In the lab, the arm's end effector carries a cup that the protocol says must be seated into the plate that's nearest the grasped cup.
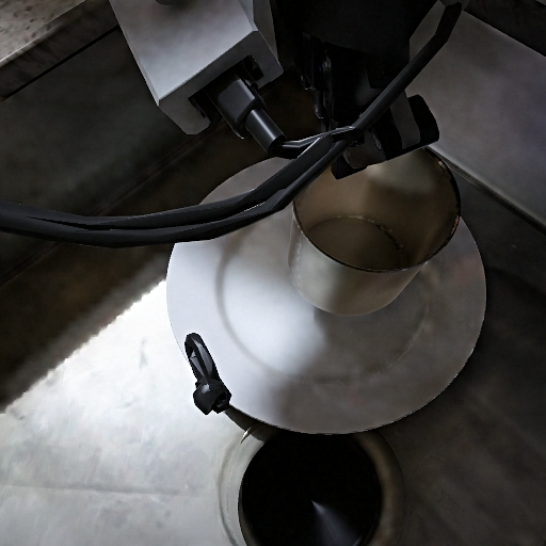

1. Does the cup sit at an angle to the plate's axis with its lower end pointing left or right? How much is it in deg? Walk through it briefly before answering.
Lower end at (347, 264)
50 mm back along its center line: (361, 224)
If it were straight, that would be at (350, 224)
The difference has a component of 10.4 px right
At about 1.66 px/mm, that's 10.4 / 1.66 = 6.3 mm
Its top leans asin(6.3 / 50) = 7° that way, so its lower end points left
Answer: left, 7°
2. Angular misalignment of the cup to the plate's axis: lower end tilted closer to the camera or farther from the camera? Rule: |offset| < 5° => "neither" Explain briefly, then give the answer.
Lower end at (347, 264)
50 mm back along its center line: (361, 224)
If it were straight, that would be at (350, 224)
The difference has a component of 1.5 px farther from the camera
At about 1.38 px/mm, that's 1.5 / 1.38 = 1.1 mm
Its top leans asin(1.1 / 50) = 1° that way, so its lower end points closer to the camera
Answer: neither
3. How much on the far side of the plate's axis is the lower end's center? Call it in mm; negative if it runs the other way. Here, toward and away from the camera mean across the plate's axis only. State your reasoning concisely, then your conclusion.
Lower end at (347, 264), plate at (327, 275)
Gap along the axis ≈ 12.6 mm
Pushed straight in, it lands at (346, 273)
Its miss has a component of 3.3 px farther from the camera
Scale that way ≈ 1.26 px/mm
Offset = 3.3 / 1.26 = 2.6 mm
Answer: +2.6
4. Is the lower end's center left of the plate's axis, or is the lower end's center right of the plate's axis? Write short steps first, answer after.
Lower end at (347, 264), plate at (327, 275)
Gap along the axis ≈ 12.6 mm
Pushed straight in, it lands at (346, 273)
Its miss has a component of 19.0 px right
Scale that way ≈ 1.44 px/mm
Offset = 19.0 / 1.44 = 13.2 mm
Answer: right
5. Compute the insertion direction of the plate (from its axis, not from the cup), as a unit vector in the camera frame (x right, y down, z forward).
[0.06, 0.48, 0.88]
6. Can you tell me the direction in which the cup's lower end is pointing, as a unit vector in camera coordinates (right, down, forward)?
[-0.06, 0.48, 0.87]
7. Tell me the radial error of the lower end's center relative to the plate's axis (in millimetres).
13.5 mm
